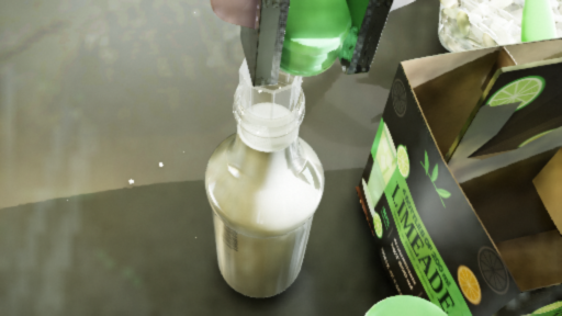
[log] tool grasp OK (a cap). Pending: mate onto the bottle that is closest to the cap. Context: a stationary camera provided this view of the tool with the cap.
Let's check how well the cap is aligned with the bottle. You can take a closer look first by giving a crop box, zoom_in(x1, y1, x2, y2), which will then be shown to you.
zoom_in(220, 0, 390, 170)
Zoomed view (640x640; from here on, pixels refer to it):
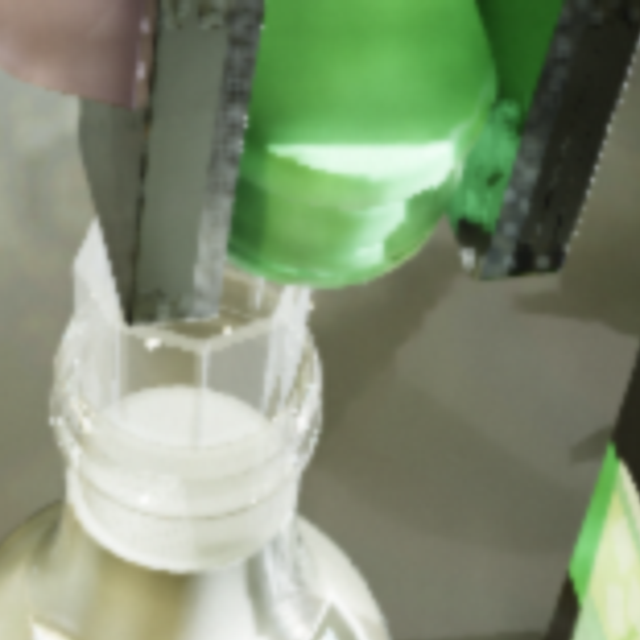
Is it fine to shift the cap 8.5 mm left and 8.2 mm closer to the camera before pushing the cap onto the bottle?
No. Swing the cap's tail end 5.6 deg left and 11.5 deg farther from the camera, pivoting on its bottom. Then make that move, and push it straight on.
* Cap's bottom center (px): (305,159)
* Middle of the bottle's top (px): (194,260)
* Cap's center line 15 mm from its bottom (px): (338,53)
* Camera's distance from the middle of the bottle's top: 17.1 cm
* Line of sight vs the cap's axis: 34.5 deg
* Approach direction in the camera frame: [-0.06, 0.54, 0.84]
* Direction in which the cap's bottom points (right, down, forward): [-0.14, 0.35, 0.93]
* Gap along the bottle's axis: 4.7 mm
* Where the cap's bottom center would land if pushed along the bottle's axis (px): (300,199)
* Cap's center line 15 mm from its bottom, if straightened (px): (321,21)
